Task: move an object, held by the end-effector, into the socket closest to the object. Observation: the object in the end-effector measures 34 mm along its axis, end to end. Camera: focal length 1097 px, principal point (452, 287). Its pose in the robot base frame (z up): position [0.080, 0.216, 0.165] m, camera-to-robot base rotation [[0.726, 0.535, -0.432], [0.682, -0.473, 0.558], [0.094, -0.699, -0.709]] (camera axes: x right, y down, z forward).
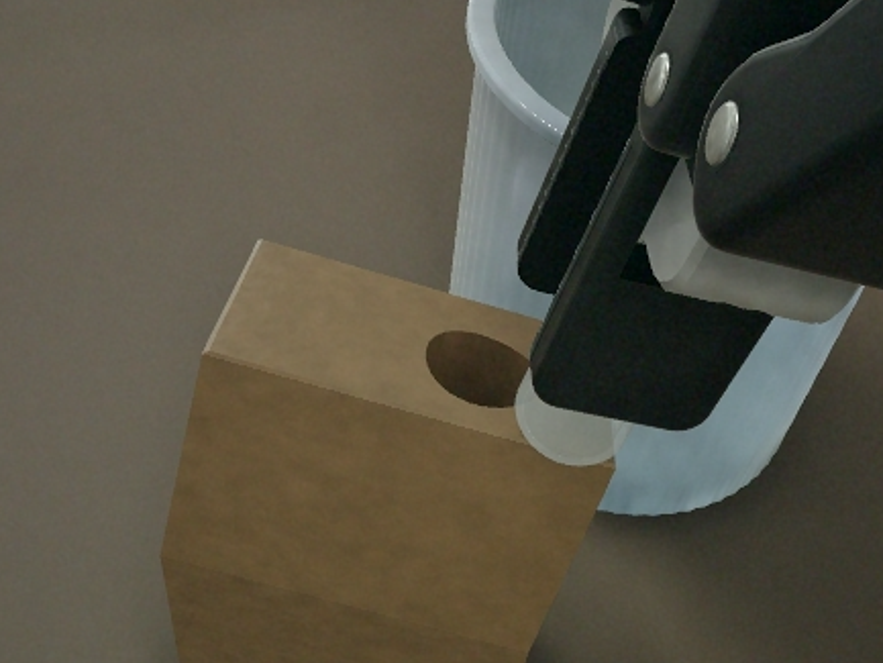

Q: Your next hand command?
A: Tilt the object's tail end 3° to the left and 10° away from the viewer, pivoting on its leading end. Shift the object 13.7 mm to the left and 7.7 mm away from the viewer. Then guide it straight in.
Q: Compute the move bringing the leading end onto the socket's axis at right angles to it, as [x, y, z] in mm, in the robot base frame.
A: [-15.6, 1.2, -0.7]
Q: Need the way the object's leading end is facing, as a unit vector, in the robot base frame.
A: [-0.09, -0.17, -0.98]
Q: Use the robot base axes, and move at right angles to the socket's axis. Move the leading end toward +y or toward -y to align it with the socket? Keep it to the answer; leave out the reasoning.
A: +y
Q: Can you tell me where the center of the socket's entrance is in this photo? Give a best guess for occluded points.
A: (482, 368)
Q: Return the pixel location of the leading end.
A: (568, 420)
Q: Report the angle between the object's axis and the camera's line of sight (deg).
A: 46
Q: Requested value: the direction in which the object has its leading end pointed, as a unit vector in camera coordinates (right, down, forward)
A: [-0.27, 0.72, 0.64]
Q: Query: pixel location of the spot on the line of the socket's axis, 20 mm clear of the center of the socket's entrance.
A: (526, 252)
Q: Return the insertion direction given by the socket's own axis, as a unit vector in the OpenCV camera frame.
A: [-0.28, 0.82, 0.50]
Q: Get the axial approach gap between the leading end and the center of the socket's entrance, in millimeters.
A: 2.6
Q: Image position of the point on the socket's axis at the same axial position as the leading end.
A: (487, 354)
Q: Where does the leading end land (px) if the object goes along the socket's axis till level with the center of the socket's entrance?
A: (561, 434)
